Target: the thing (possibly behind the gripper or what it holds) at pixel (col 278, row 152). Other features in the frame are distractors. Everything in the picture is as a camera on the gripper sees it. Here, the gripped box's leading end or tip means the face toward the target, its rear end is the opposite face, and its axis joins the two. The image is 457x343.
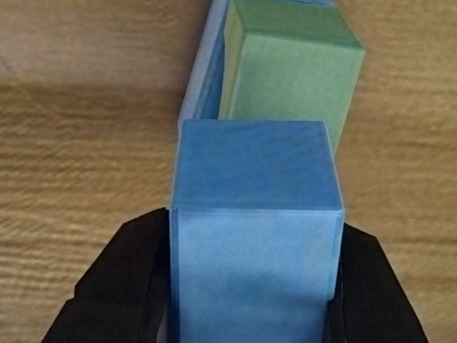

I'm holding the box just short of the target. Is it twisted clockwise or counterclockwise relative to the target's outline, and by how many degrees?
Counterclockwise, 10 degrees.

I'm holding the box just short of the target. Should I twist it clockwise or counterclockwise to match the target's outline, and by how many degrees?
Clockwise, 10 degrees.

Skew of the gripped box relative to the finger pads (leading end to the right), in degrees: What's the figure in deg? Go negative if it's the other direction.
-1

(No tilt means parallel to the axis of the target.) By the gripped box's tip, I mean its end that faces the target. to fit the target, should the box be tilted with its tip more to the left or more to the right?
left

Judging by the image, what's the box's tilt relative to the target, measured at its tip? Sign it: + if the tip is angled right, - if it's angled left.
7°

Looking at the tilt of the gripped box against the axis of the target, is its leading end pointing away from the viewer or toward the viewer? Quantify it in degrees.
toward, 2°

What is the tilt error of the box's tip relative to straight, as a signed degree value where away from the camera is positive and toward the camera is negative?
-2°

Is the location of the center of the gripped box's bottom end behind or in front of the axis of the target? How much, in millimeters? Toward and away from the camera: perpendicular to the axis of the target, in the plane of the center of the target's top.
behind, 2.0 mm

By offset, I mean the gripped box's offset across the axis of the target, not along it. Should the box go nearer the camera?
Yes

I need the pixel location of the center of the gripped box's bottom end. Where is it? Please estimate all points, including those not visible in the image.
(248, 233)

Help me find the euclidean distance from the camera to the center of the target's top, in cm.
17.9 cm

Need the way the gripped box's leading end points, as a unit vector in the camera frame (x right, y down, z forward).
[0.04, -0.49, 0.87]

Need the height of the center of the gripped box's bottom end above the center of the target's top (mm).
27.6 mm

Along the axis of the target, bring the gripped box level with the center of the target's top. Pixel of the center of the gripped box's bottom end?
(238, 167)

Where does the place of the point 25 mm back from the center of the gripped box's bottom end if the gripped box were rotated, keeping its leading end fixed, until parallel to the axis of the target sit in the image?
(260, 314)
